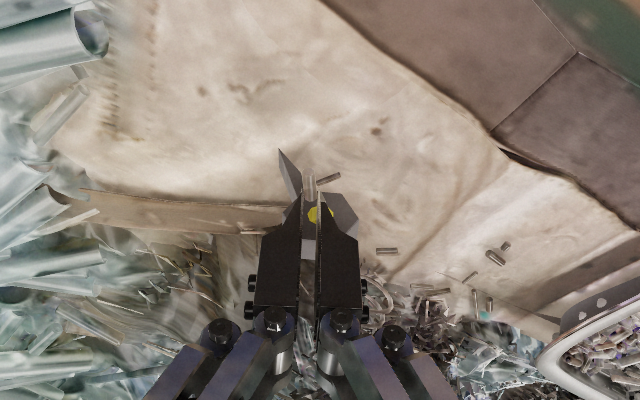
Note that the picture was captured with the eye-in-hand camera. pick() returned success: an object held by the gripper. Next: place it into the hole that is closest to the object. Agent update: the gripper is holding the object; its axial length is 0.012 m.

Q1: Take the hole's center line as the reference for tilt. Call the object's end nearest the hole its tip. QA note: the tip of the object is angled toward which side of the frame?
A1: Right

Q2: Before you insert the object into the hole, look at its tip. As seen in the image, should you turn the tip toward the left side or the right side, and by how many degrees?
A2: The left side, 6 degrees

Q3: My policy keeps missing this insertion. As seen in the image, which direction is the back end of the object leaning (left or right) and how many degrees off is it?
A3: Left, 6 degrees

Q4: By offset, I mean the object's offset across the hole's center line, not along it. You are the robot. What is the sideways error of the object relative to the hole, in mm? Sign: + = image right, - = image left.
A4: -3.7 mm

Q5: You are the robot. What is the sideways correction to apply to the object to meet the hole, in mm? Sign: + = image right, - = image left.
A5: +3.7 mm

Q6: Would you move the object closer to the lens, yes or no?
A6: No
